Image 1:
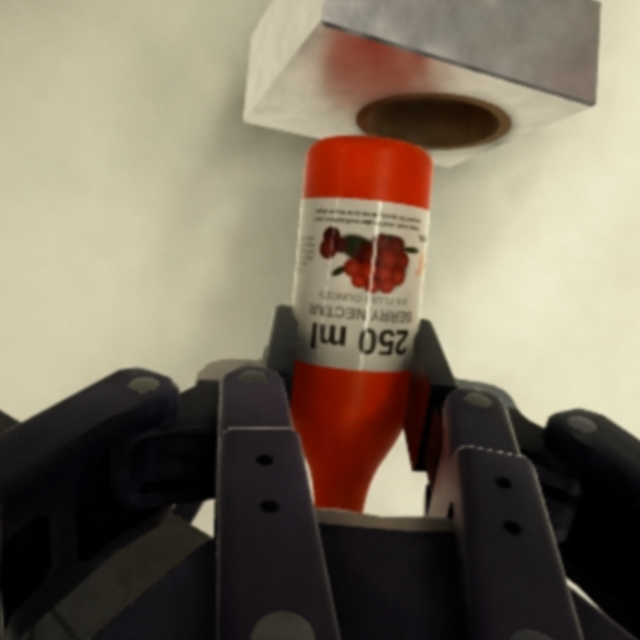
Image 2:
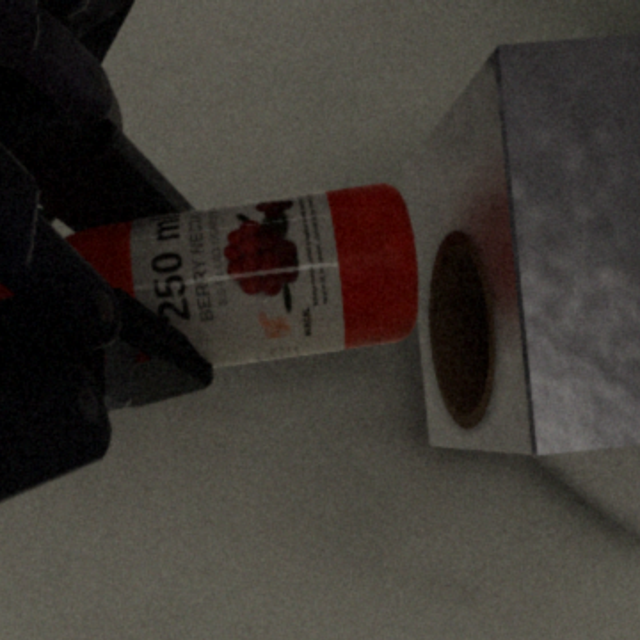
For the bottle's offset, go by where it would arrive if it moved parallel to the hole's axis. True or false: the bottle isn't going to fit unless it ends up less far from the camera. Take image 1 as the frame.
False
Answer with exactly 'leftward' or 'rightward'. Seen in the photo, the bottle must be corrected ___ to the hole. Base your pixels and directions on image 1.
rightward
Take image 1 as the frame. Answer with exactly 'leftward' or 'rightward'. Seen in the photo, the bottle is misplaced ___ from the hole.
leftward
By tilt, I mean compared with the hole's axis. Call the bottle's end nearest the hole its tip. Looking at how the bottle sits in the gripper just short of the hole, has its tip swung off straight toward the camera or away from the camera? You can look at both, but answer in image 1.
Its tip has swung 6° toward the camera.
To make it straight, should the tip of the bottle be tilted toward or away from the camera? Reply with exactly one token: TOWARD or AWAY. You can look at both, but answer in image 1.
AWAY
